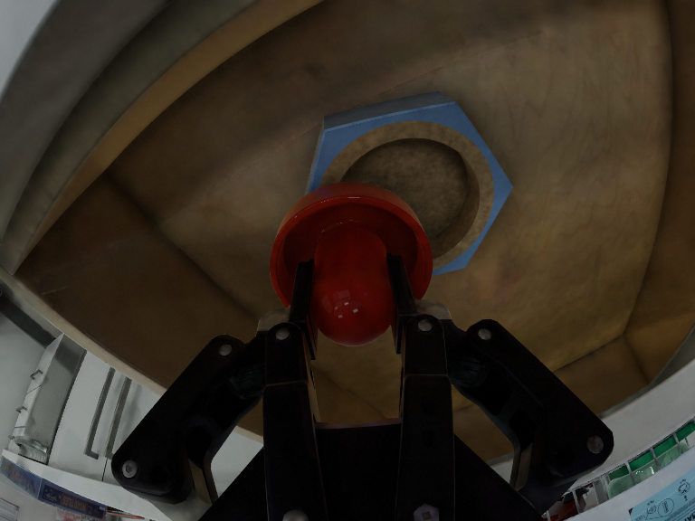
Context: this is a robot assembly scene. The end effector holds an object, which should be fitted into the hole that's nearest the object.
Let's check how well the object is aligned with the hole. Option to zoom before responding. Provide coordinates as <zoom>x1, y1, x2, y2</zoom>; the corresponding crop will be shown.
<zoom>210, 30, 590, 410</zoom>
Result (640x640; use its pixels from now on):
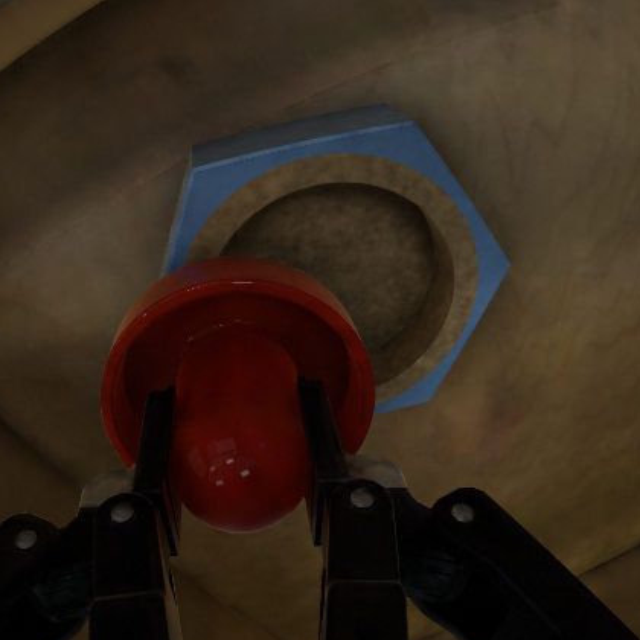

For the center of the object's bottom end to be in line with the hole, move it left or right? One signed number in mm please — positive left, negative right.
-33.1

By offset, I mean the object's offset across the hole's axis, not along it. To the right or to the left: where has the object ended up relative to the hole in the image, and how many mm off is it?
To the left, 33.1 mm

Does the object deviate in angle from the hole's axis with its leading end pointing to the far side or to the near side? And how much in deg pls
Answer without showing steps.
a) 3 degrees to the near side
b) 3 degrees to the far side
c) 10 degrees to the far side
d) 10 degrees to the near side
c

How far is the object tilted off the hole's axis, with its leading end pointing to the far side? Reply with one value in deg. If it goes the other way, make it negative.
10

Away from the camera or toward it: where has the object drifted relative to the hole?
Away from it

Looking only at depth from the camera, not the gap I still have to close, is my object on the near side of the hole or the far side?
It's on the far side.
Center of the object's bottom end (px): [236, 375]
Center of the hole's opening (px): [335, 304]
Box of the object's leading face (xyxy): [111, 254, 360, 471]
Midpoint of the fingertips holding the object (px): [239, 409]
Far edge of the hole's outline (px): [349, 396]
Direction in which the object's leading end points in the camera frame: [-0.02, -0.52, 0.85]
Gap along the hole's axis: 8.5 mm
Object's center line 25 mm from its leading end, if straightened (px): [243, 436]
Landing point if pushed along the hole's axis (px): [235, 357]
